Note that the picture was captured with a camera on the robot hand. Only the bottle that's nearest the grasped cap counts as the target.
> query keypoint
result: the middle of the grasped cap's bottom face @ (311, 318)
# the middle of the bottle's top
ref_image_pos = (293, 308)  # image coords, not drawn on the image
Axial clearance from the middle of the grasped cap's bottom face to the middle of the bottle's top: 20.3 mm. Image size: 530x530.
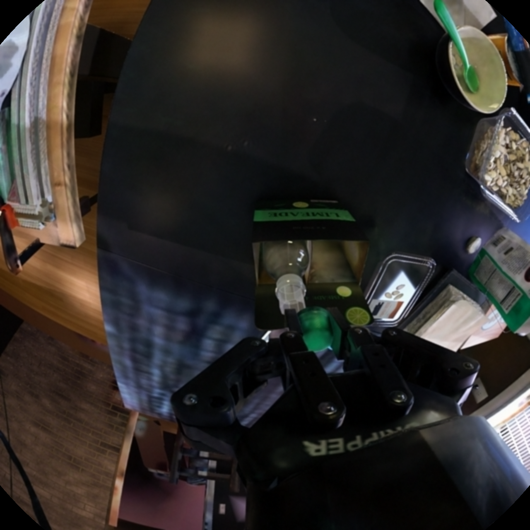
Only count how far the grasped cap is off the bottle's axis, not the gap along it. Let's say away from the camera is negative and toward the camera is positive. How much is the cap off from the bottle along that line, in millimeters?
+7 mm

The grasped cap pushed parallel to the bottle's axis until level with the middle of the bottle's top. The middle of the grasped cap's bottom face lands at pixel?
(307, 299)

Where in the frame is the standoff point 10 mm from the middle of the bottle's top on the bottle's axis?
(294, 317)

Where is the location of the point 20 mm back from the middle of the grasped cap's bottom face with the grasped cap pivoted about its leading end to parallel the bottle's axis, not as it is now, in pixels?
(315, 341)

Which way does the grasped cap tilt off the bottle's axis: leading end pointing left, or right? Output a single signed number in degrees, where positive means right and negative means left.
1

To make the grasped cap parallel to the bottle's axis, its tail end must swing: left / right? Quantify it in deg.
right, 1°

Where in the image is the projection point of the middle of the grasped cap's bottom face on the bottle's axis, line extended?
(295, 328)

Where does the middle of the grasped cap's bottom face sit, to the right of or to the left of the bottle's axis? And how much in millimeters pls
right, 12 mm

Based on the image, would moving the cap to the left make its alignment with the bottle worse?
No

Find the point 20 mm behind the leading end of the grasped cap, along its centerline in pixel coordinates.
(315, 341)

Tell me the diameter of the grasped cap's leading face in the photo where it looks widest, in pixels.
36 px

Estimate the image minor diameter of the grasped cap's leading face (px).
23 px

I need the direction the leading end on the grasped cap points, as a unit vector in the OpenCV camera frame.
[0.00, -0.57, 0.82]
